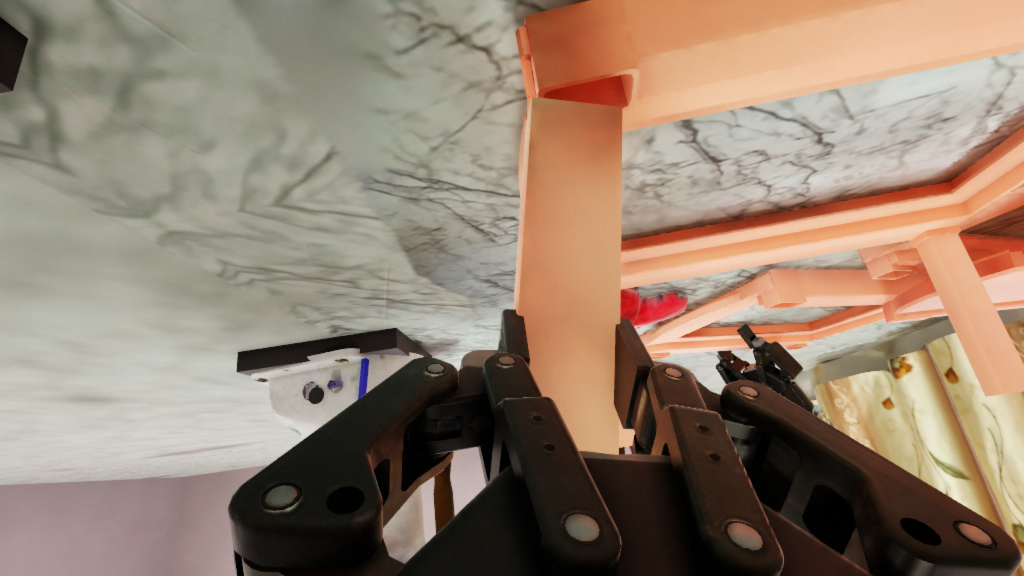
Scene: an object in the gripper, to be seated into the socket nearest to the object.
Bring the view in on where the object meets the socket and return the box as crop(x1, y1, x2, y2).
crop(260, 0, 770, 510)
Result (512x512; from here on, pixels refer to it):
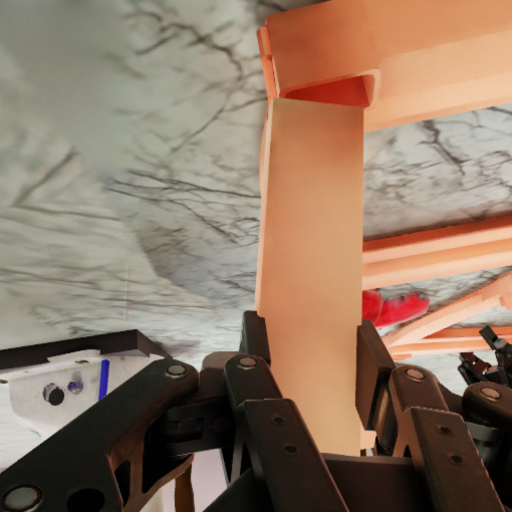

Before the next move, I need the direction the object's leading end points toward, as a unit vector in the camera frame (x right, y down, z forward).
[0.07, -0.96, 0.25]

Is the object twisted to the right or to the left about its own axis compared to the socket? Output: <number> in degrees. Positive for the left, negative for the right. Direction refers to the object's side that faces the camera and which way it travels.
-14

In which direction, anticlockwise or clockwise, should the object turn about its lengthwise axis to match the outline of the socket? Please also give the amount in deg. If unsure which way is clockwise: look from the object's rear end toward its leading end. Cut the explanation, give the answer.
Anticlockwise, 14°

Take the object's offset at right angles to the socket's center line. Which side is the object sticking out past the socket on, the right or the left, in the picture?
left

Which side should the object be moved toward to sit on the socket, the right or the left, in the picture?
right

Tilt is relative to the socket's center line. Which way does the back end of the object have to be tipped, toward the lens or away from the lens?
Toward the lens

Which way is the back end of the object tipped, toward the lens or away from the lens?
Away from the lens

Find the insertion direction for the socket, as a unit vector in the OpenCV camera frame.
[-0.13, -0.93, 0.35]

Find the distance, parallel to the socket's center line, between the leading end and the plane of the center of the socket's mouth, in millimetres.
9.6 mm

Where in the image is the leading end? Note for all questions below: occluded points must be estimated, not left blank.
[313, 117]

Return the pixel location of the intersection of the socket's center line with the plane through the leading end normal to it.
[333, 118]

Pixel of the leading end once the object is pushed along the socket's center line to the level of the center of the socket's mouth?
[309, 98]

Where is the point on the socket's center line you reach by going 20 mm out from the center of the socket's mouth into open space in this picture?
[338, 139]

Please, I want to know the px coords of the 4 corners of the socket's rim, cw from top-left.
[282, 92], [376, 71], [372, 107], [287, 125]

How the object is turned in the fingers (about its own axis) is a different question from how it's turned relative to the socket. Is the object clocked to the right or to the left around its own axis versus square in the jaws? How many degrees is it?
0°

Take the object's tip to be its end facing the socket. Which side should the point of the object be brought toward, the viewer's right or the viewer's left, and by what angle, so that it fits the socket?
The viewer's left, 12°

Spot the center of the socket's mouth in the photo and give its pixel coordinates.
[329, 100]

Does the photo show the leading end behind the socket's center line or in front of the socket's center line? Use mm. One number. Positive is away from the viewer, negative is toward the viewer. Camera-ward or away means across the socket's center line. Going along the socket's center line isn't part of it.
-4.1

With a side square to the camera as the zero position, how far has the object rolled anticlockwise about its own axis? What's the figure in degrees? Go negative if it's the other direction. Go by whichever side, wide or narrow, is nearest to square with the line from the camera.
-10
